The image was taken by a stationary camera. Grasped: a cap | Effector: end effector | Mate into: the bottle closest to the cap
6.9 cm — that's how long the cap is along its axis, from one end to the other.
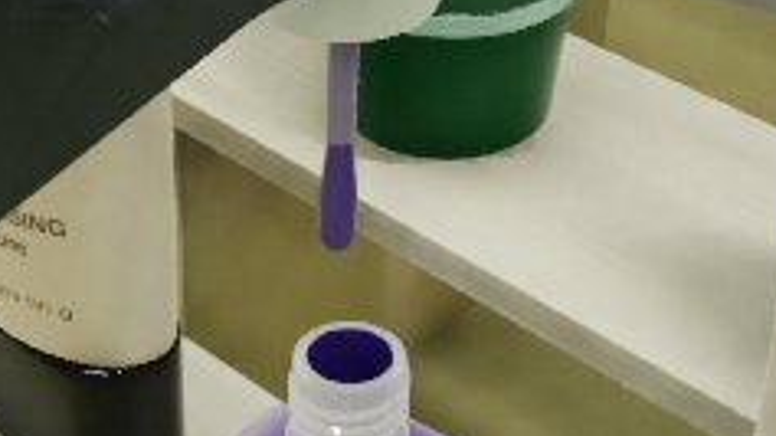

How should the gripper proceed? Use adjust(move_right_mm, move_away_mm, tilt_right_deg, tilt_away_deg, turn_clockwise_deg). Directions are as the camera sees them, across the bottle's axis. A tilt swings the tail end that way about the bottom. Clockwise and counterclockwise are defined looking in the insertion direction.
adjust(1.7, 0.7, -1, -1, 0)
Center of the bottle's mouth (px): (349, 354)
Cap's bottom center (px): (336, 243)
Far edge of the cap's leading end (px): (336, 231)
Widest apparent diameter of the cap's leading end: 40 px
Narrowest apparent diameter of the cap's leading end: 23 px
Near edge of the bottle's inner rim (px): (349, 382)
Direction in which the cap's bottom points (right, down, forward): [0.06, 0.74, 0.67]
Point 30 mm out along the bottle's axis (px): (357, 114)
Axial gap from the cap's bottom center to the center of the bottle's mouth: 15.2 mm
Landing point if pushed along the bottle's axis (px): (333, 358)
